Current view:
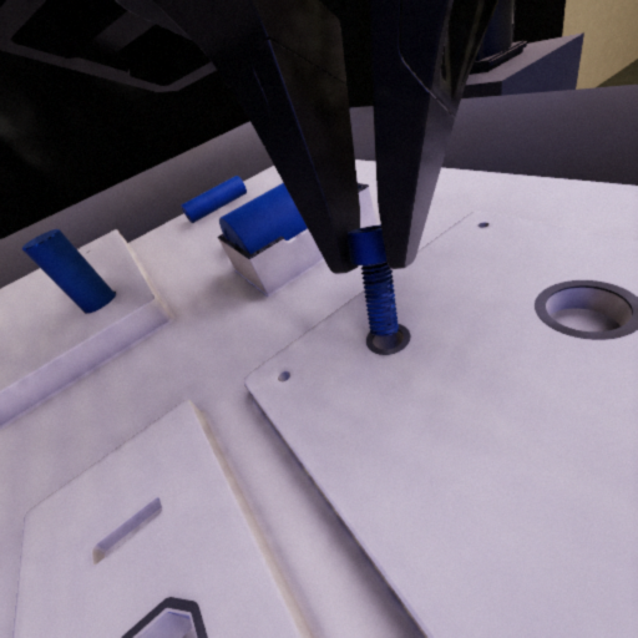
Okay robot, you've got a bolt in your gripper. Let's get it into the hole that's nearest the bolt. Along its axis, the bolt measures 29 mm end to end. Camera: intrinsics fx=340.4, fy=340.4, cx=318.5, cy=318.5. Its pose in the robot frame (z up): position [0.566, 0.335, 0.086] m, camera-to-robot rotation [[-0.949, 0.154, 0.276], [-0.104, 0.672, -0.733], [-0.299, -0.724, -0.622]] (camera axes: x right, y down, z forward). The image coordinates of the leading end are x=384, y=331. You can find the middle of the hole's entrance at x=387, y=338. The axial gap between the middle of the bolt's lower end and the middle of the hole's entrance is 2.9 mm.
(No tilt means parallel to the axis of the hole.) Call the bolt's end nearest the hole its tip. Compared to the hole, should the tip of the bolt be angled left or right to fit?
Right.
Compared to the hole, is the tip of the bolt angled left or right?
Left.
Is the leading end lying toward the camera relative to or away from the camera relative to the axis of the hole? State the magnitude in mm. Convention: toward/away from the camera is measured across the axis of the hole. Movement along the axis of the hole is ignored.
away, 0.2 mm
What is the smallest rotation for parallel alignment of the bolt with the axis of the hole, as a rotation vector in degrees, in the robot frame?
[-21, 4, 0]
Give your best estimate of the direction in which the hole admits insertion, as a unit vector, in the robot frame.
[0.00, 0.00, -1.00]
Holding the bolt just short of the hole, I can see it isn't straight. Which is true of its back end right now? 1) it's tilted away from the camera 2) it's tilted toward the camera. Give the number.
1
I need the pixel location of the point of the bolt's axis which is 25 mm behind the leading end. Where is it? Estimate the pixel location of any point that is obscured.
x=372, y=242
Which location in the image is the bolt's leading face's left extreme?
x=369, y=333
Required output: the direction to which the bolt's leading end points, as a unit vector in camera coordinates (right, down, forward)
[0.18, 0.93, 0.33]
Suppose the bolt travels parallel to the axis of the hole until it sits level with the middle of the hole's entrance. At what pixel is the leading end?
x=386, y=338
